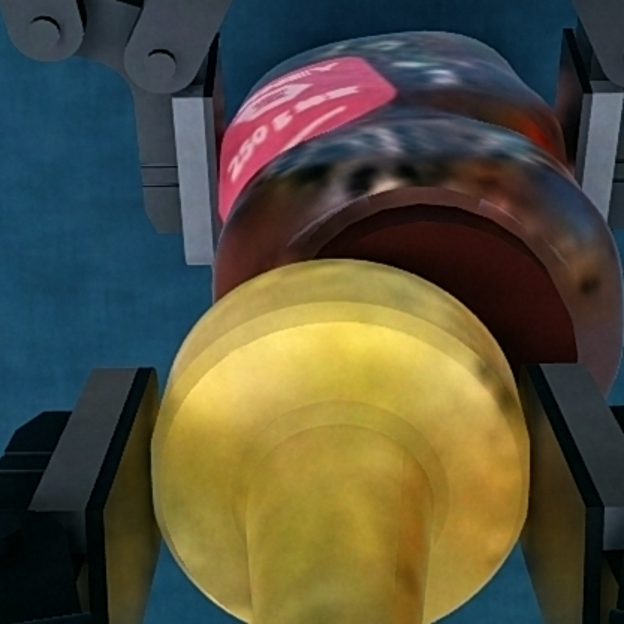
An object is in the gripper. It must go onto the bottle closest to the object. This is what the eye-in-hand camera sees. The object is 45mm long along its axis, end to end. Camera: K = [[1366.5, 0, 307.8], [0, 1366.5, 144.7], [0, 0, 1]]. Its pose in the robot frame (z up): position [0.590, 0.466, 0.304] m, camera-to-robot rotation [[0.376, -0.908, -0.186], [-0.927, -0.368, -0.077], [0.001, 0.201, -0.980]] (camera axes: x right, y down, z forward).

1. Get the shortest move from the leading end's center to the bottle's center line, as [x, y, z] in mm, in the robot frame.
[7.2, -9.5, 0.0]

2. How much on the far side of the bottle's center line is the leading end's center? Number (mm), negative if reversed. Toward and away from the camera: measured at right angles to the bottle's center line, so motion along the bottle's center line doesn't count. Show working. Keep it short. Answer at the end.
Leading end at (339, 423), bottle at (430, 364)
Gap along the axis ≈ 11.0 mm
Pushed straight on, it lands at (337, 388)
Its miss has a component of 10.0 px away from the camera
Scale that way ≈ 7.57 px/mm
Offset = 10.0 / 7.57 = 1.3 mm
Final answer: 1.3

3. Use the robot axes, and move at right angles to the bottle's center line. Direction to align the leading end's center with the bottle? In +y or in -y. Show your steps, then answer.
Move right ≈ 11.9 mm, along [0.51, -0.86, 0.00]
Move away from the camera ≈ -1.3 mm, along [-0.86, -0.51, 0.00]
y: 11.9 × -0.86 + -1.3 × -0.51 = -9.6 mm
Final answer: -y

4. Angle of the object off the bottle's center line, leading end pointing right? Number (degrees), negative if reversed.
2

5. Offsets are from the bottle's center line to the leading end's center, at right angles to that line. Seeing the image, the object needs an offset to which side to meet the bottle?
The right

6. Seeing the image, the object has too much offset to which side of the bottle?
The left

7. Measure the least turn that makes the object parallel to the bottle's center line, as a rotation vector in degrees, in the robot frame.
[0, 4, 0]

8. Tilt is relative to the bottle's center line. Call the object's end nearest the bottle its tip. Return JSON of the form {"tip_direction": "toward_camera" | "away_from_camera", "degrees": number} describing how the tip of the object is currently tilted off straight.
{"tip_direction": "toward_camera", "degrees": 4}

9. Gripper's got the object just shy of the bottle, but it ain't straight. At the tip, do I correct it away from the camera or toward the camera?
Away
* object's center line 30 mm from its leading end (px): (340, 567)
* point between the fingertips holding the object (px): (340, 466)
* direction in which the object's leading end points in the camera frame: [0.02, -0.26, 0.96]
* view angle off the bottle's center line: 21°
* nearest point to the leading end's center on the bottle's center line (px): (438, 398)
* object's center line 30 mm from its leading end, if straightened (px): (346, 549)
